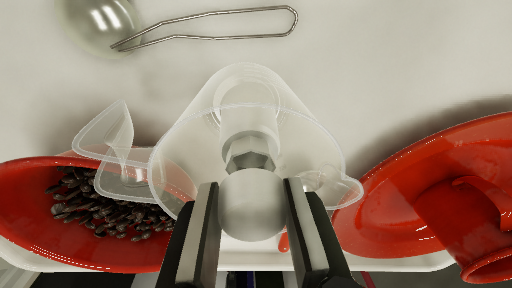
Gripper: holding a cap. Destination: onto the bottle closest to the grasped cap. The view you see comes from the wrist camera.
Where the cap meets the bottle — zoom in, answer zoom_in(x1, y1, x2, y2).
zoom_in(180, 110, 310, 240)
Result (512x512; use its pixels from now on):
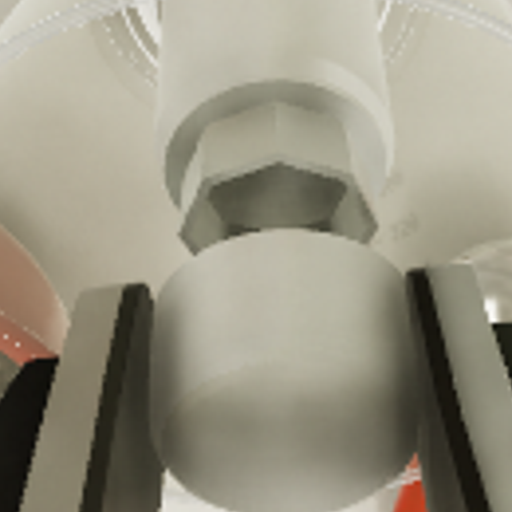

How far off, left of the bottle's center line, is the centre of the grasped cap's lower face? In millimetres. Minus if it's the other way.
-0.1

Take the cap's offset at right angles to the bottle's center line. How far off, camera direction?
3.0 mm too far from the camera.

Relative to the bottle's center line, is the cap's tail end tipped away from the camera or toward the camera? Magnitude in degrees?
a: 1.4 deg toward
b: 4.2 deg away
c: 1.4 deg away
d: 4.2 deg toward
d

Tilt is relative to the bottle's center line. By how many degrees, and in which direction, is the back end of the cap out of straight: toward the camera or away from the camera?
4.2°, toward the camera
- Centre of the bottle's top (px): (279, 231)
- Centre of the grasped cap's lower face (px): (285, 333)
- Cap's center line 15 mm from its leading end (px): (289, 446)
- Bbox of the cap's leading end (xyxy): [149, 229, 420, 418]
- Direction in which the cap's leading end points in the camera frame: [-0.04, -0.54, 0.84]
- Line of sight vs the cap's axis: 47.8 deg
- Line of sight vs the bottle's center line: 44.4 deg
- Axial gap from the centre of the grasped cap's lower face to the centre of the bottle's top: 14.2 mm
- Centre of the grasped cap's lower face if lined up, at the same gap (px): (283, 317)
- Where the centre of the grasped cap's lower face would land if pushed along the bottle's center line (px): (281, 247)
